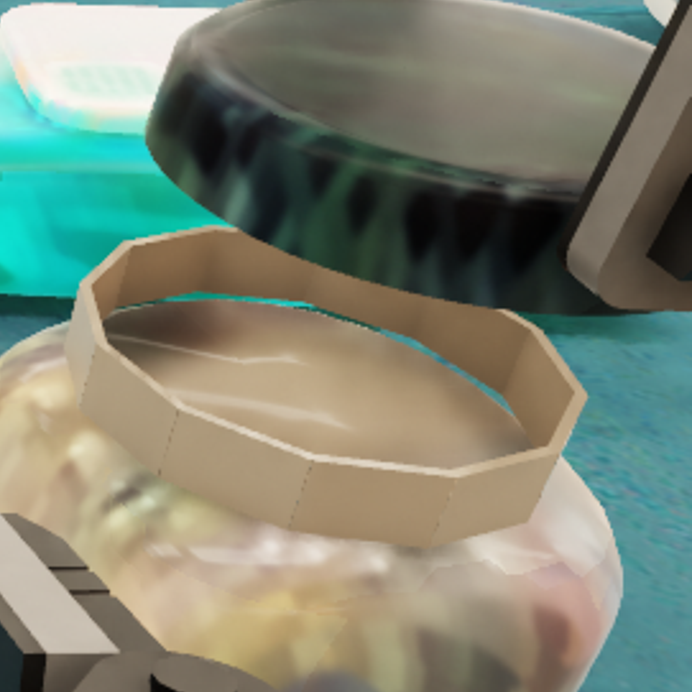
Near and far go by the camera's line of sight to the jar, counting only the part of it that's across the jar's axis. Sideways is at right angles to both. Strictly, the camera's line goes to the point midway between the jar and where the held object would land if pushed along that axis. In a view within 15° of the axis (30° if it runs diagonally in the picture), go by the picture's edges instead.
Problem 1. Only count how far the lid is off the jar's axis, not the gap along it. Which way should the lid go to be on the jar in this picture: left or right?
left
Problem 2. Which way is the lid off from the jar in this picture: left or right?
right
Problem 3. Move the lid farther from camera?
No
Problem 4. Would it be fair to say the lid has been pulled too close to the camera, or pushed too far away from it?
pushed
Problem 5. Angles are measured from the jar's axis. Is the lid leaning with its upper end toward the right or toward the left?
Its upper end is leaning toward the right.
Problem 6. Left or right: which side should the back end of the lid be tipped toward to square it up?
Left
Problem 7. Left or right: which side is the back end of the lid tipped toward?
Right
